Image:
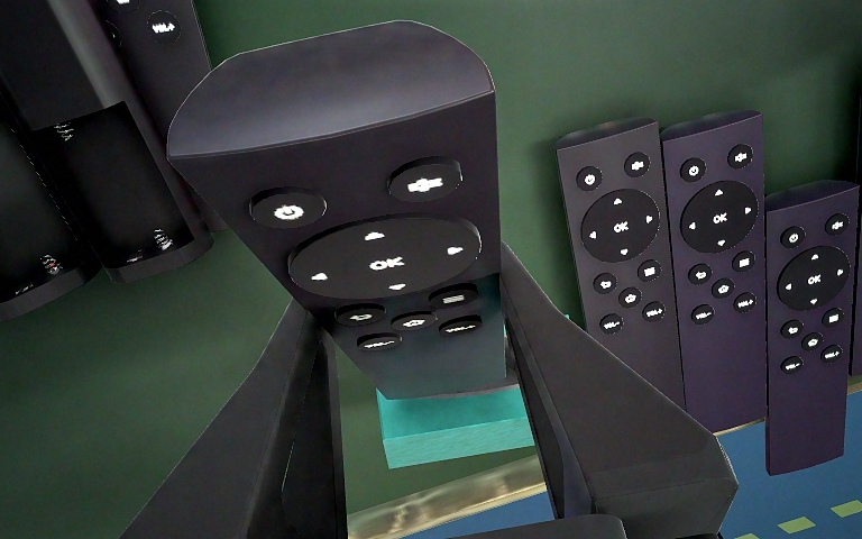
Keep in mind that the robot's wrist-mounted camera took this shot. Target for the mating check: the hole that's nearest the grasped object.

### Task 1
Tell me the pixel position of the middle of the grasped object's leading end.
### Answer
(443, 371)
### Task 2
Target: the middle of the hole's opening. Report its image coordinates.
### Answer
(478, 365)
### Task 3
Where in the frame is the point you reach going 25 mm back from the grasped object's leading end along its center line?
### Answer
(435, 354)
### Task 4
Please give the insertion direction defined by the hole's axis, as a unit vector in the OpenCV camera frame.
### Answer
[0.00, 0.48, 0.88]
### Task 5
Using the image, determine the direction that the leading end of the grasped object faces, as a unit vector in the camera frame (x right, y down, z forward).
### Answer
[0.11, 0.36, 0.93]
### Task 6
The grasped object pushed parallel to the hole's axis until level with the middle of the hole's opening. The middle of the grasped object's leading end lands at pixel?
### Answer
(442, 383)
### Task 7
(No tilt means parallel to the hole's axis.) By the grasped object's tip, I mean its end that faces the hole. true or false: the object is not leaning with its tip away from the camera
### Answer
false
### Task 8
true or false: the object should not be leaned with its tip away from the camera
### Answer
true
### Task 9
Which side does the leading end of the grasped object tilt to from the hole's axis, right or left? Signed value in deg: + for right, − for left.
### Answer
5
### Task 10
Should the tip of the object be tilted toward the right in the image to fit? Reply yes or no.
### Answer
no
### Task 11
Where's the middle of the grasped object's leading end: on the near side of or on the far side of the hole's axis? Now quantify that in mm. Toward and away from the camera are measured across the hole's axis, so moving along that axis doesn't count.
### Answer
8.7 mm to the near side
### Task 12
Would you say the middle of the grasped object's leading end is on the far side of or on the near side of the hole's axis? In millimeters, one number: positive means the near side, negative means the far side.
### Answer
8.7
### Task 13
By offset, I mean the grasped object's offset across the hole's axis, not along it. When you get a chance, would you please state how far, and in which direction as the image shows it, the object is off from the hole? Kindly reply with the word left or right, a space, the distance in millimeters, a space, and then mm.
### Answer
left 12.6 mm
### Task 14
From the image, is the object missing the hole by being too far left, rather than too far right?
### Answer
Yes
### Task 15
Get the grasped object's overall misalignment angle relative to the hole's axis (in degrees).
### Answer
10
